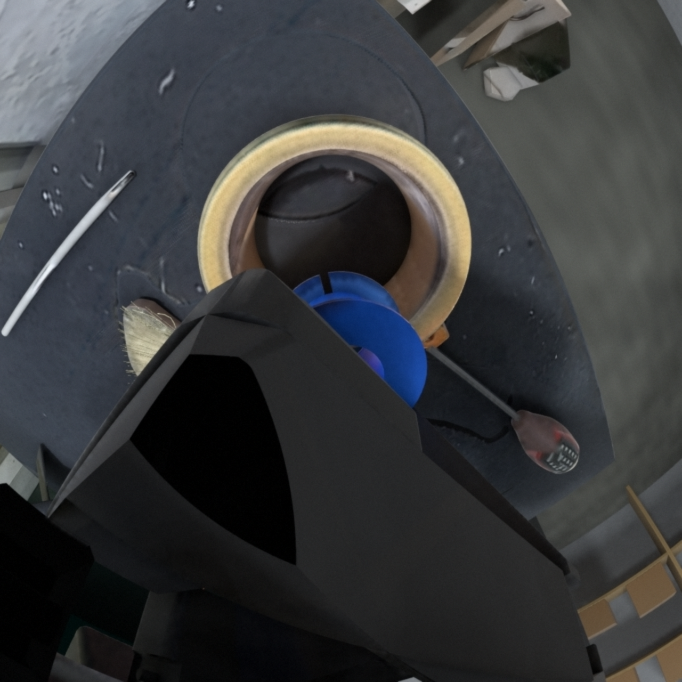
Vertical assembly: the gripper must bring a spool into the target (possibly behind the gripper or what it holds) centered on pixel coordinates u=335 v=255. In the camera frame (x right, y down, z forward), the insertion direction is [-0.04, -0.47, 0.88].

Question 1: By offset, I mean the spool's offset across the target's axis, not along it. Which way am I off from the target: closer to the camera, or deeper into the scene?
Deeper into the scene.
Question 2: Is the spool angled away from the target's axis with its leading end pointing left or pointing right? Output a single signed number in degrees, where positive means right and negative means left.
-3
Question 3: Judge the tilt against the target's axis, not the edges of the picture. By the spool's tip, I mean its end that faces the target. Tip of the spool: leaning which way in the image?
Left
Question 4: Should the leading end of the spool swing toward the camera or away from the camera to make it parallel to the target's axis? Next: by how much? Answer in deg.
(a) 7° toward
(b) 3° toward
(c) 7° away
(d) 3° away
b
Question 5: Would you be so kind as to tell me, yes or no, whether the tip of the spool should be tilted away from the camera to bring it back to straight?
No
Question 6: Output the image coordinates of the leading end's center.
(338, 334)
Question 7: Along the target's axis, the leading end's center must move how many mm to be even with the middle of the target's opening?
Unclear from nearly end-on: probably 0 to 13 mm. A side view would help.
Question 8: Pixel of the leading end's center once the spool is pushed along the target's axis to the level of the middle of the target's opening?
(338, 330)
